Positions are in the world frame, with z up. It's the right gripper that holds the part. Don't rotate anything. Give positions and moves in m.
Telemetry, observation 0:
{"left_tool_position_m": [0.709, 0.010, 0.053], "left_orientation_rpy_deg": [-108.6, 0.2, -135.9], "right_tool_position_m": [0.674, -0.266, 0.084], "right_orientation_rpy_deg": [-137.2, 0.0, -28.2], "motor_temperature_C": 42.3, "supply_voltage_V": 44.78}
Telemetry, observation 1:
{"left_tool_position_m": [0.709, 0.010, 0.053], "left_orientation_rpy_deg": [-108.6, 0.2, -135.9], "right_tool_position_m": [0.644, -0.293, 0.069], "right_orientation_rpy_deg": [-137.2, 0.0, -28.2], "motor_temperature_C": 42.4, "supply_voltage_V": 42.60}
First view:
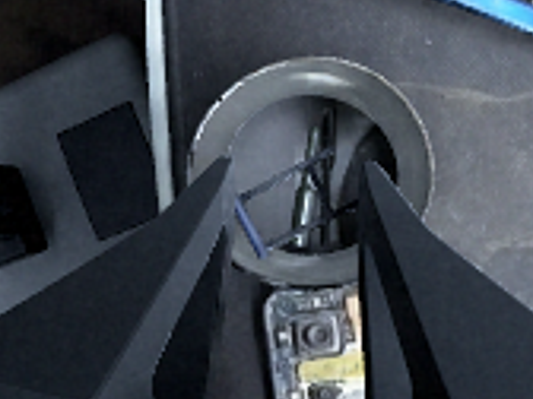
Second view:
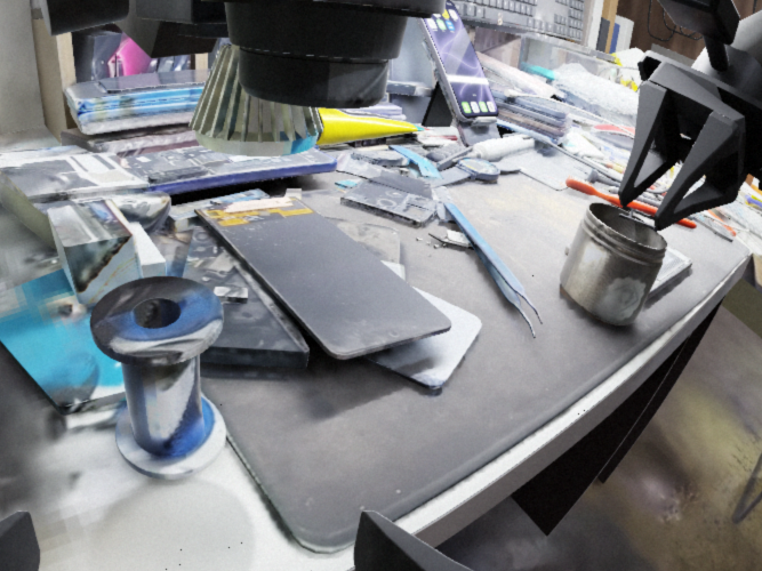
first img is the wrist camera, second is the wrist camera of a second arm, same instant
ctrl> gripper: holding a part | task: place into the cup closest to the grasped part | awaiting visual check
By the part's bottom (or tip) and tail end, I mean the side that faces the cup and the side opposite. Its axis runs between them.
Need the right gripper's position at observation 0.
[0.674, -0.266, 0.084]
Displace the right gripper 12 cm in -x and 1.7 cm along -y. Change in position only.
[-0.120, -0.017, 0.000]
